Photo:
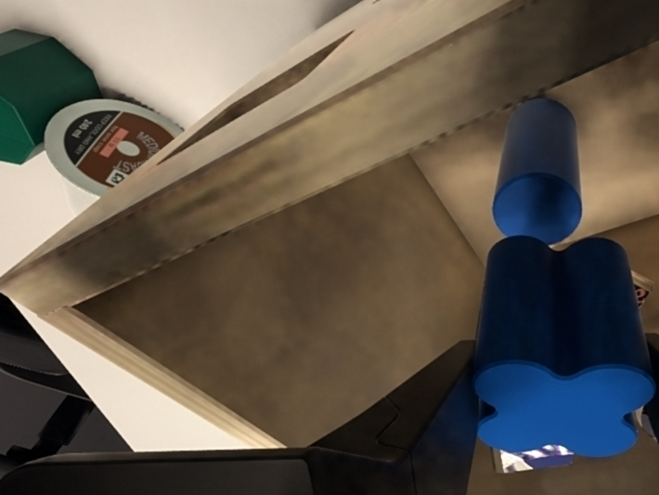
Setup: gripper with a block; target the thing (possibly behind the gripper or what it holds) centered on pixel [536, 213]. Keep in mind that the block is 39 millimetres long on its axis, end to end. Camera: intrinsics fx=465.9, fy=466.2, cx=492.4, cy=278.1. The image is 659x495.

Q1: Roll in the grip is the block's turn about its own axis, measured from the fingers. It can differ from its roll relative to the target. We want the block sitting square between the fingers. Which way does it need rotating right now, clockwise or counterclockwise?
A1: It needs rotating counterclockwise, by 3°.
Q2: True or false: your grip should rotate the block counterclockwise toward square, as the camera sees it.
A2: True
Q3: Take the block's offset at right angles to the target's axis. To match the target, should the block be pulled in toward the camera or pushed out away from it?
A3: Pulled in
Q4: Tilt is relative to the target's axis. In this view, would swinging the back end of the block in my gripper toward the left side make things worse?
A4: No
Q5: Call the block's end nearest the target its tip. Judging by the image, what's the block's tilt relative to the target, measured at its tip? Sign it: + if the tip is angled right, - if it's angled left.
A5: -2°
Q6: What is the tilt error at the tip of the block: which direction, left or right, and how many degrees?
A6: Left, 2°
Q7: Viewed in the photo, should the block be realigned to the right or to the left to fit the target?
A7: Left
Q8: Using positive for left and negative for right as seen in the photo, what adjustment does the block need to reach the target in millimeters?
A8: +5.8 mm
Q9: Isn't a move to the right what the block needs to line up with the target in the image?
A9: No
